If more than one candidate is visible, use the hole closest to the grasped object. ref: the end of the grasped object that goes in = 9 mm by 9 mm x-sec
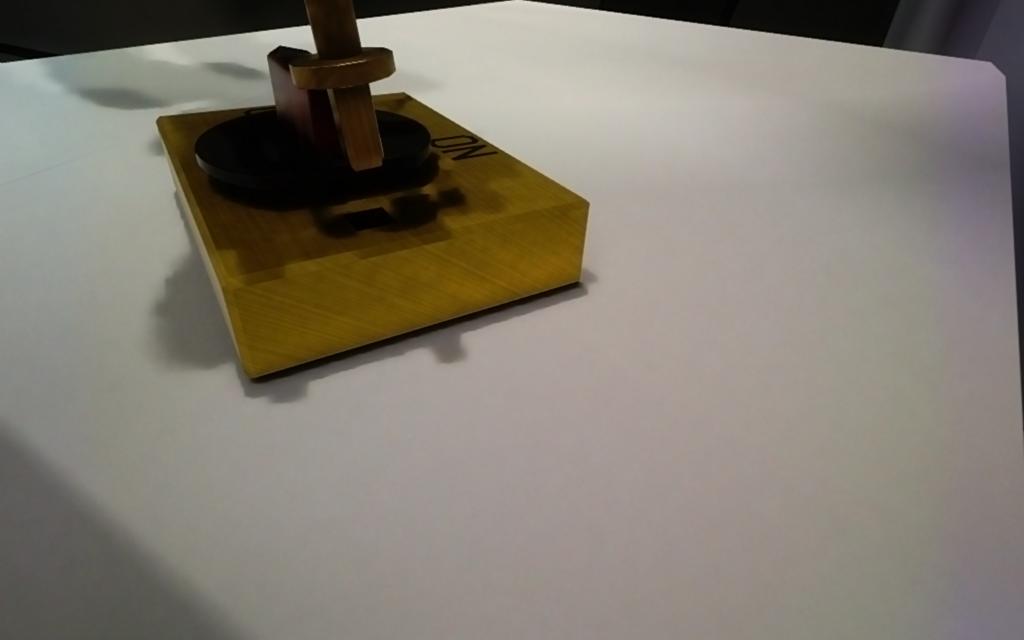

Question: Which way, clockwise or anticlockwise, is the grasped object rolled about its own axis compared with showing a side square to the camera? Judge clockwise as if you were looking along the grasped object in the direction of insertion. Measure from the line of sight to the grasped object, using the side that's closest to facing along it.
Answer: anticlockwise
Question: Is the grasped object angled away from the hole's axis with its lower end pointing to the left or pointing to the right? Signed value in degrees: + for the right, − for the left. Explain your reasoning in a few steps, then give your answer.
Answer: Lower end at [365, 165]
30 mm back along its center line: [337, 42]
If it were straight, that would be at [353, 42]
The difference has a component of 15.4 px to the left
At about 4.36 px/mm, that's 15.4 / 4.36 = 3.5 mm
Its top leans asin(3.5 / 30) = 7° that way, so its lower end points to the right
Answer: 7
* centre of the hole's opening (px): [369, 218]
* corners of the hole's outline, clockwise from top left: [345, 215], [380, 208], [395, 222], [358, 230]
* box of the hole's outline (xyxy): [345, 208, 395, 230]
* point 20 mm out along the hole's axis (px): [362, 148]
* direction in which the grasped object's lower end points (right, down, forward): [0.08, 0.83, 0.55]
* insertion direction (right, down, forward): [-0.04, 0.82, 0.57]
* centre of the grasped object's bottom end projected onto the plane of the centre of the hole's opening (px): [371, 218]
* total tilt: 7°
